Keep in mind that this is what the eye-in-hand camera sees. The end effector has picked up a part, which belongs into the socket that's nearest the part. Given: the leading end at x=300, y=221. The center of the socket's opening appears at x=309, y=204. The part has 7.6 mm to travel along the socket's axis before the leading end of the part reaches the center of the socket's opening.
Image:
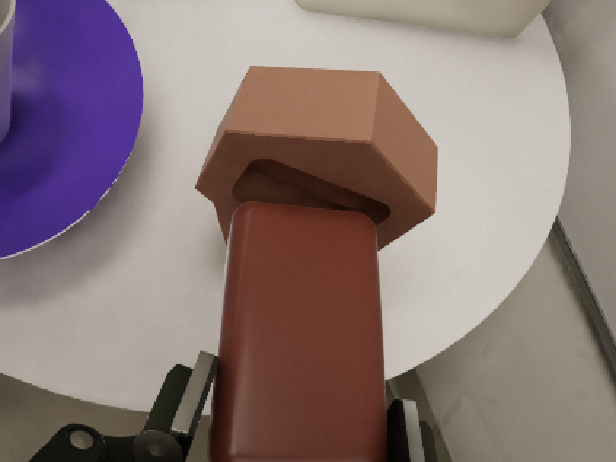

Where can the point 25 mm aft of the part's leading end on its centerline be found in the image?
x=299, y=278
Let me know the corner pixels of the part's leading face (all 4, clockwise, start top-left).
x=244, y=196, x=369, y=210, x=349, y=241, x=236, y=229
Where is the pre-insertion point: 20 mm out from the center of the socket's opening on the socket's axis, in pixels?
x=299, y=247
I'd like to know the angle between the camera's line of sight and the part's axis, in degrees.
62
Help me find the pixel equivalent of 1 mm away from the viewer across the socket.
1.2
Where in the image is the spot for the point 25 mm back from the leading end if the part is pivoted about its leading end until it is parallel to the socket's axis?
x=286, y=277
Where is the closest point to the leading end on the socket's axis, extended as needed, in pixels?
x=305, y=220
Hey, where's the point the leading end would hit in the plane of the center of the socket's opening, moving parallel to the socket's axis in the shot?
x=304, y=205
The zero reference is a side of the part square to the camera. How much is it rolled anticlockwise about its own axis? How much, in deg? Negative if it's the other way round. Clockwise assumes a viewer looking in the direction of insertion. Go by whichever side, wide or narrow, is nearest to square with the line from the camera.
-11
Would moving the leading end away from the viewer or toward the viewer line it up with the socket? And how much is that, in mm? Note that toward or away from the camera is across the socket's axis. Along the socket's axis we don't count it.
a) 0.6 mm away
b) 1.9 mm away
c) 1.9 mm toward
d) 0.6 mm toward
c
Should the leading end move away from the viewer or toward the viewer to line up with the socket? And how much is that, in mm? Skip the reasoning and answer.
1.9 mm toward
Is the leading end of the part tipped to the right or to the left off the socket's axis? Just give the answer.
left
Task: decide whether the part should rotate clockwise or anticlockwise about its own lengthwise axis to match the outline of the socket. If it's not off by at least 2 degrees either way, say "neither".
clockwise
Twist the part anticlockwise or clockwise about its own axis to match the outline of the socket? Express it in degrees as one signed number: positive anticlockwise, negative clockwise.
-12
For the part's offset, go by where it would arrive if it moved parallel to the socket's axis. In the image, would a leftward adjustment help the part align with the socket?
No
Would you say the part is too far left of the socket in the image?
Yes
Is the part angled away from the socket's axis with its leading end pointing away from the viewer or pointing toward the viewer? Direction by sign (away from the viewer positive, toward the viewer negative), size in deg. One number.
1
